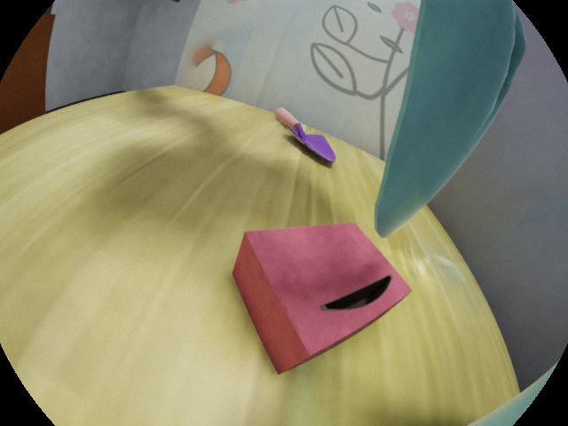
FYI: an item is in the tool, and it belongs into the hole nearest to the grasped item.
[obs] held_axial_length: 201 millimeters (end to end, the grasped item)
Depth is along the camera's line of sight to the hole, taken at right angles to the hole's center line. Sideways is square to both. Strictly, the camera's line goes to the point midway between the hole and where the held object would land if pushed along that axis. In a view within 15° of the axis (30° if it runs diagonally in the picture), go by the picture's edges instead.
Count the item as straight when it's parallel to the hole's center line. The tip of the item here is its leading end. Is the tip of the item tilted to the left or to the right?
The tip is tilted to the left.
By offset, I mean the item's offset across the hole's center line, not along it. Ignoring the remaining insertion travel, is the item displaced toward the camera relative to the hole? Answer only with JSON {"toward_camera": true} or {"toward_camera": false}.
{"toward_camera": false}
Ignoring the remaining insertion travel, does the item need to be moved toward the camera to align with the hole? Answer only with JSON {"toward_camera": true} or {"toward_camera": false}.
{"toward_camera": true}
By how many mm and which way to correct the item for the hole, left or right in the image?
9.7 mm right
